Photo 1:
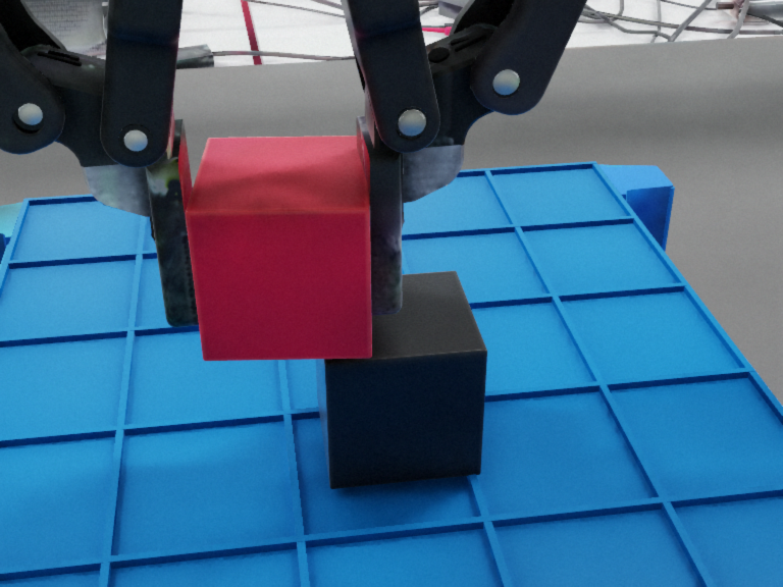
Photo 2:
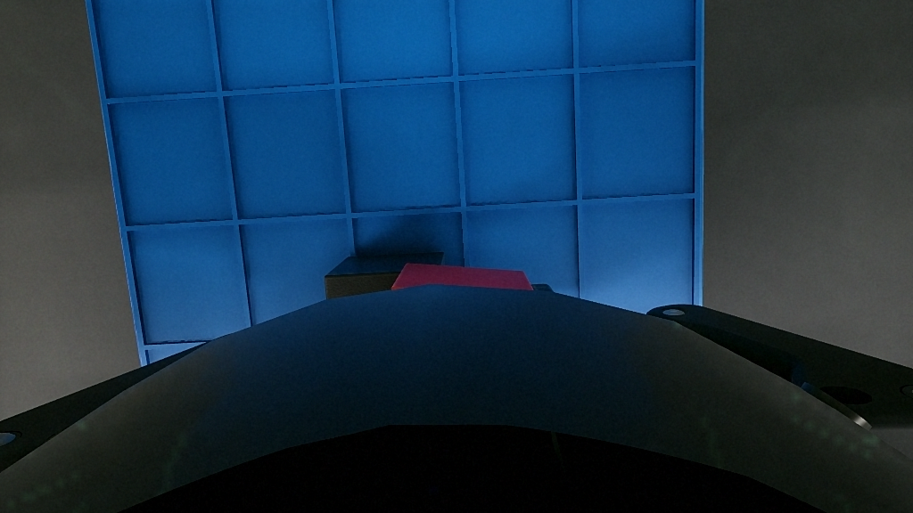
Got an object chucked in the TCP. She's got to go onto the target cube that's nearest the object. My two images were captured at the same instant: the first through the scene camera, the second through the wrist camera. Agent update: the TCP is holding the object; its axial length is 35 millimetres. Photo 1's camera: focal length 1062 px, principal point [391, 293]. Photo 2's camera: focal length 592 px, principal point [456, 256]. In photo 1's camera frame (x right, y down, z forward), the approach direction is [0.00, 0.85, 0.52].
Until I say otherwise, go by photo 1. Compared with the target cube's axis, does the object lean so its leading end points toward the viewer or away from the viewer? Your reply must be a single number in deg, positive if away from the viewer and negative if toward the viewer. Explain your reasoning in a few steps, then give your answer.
Leading end at [292, 314]
30 mm back along its center line: [284, 192]
If it were straight, that would be at [285, 191]
The difference has a component of 0.8 px toward the viewer
At about 2.13 px/mm, that's 0.8 / 2.13 = 0.4 mm
Its rear end leans asin(0.4 / 30) = 1° that way, so its leading end points away from the viewer
So: 1

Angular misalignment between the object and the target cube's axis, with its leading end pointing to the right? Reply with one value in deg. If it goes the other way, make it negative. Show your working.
Leading end at [292, 314]
30 mm back along its center line: [284, 192]
If it were straight, that would be at [285, 191]
The difference has a component of 0.5 px to the left
At about 4.88 px/mm, that's 0.5 / 4.88 = 0.1 mm
Its rear end leans asin(0.1 / 30) = 0° that way
So: 0

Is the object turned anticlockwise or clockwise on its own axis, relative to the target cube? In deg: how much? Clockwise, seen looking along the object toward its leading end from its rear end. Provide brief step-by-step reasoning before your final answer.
Across its leading end, its midline runs from [212, 315] to [371, 313]
Matched to the target cube, that would run from [212, 321] to [370, 308]
So it's rolled about 7° clockwise
So: Clockwise, 7°

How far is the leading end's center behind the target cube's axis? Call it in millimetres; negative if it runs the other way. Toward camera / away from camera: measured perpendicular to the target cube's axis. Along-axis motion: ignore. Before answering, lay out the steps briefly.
Photo 1: leading end at [292, 314], target cube at [395, 313]
Photo 2: leading end at [461, 323], target cube at [385, 329]
Let g be the gap along the axis, d the offset away from photo 1's camera, and s the offset to the right in photo 1
s ≈ -22.9 mm
In photo 1 it looks -0.2 mm out along the axis: 0.84 g + 0.53 d + 0.03 s = -0.2
In photo 2 it looks -10.8 mm out along the axis: 0.32 g + 0.87 d + 0.38 s = -10.8
Solving: g = 2.7 mm, d = -3.4 mm
So: -3.4
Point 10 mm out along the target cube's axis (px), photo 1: [395, 275]
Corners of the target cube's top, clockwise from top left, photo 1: [310, 280], [456, 269], [489, 350], [324, 364]
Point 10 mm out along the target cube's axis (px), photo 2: [380, 339]
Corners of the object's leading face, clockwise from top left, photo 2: [405, 262], [524, 270], [514, 383], [399, 375]
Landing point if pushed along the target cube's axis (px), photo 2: [461, 321]
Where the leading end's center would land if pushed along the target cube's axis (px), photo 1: [292, 324]
